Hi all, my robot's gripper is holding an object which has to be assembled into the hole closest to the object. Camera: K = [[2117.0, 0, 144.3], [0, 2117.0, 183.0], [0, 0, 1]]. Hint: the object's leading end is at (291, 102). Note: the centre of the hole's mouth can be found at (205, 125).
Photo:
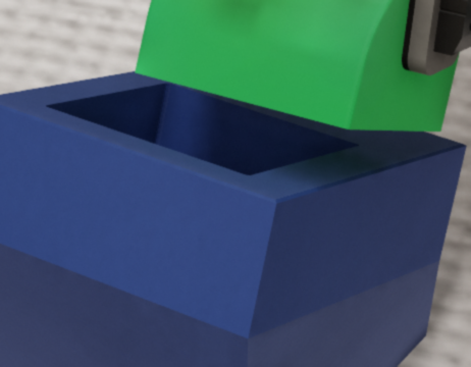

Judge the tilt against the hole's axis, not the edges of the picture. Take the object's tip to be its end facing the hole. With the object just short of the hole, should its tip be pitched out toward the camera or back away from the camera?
Back away from the camera
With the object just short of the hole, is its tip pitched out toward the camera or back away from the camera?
Out toward the camera
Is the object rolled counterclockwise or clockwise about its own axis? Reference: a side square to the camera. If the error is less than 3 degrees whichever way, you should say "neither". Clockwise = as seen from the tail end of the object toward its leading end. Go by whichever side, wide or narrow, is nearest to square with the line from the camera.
clockwise
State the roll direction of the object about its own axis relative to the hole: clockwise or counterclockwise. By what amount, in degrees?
counterclockwise, 1 degree
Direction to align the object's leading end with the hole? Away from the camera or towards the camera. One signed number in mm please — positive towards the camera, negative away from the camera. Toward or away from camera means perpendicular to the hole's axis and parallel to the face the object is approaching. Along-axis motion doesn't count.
-16.1
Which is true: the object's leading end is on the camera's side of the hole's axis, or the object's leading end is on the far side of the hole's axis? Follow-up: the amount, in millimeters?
camera's side, 16.1 mm
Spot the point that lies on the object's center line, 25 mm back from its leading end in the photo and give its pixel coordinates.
(312, 9)
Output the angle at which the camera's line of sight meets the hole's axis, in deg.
76 degrees
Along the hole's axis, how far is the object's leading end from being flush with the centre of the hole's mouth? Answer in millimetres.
14.7 mm
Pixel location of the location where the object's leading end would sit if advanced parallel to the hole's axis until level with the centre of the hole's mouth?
(280, 155)
